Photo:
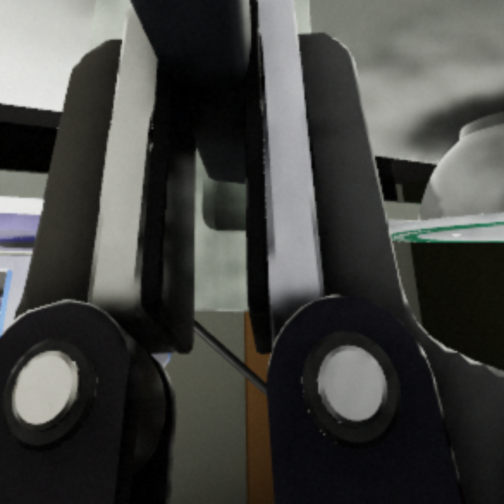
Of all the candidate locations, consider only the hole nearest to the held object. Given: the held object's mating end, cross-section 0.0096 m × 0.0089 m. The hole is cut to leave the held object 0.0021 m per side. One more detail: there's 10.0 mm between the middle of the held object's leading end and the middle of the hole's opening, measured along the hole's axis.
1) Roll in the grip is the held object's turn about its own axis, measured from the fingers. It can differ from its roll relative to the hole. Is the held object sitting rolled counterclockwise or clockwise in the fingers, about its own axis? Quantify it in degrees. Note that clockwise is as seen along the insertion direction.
Clockwise, 8°

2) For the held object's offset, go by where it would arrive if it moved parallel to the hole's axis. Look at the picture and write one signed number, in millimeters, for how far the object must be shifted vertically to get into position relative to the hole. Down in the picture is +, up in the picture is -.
+5.0 mm

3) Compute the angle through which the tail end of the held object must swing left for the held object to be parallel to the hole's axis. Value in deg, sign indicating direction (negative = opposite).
1

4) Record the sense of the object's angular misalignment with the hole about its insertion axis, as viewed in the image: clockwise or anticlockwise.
clockwise

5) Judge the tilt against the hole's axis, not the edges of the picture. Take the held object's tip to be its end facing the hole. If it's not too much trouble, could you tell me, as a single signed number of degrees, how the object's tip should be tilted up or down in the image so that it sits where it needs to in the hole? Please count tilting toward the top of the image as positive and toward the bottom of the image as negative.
+5°

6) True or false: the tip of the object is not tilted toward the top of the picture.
True
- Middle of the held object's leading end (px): [232, 160]
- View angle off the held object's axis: 17°
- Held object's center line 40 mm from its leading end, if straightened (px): [201, 93]
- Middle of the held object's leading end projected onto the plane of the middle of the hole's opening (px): [237, 170]
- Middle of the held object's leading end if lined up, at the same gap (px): [231, 188]
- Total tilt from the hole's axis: 6°
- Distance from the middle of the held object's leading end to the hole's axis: 0.0051 m
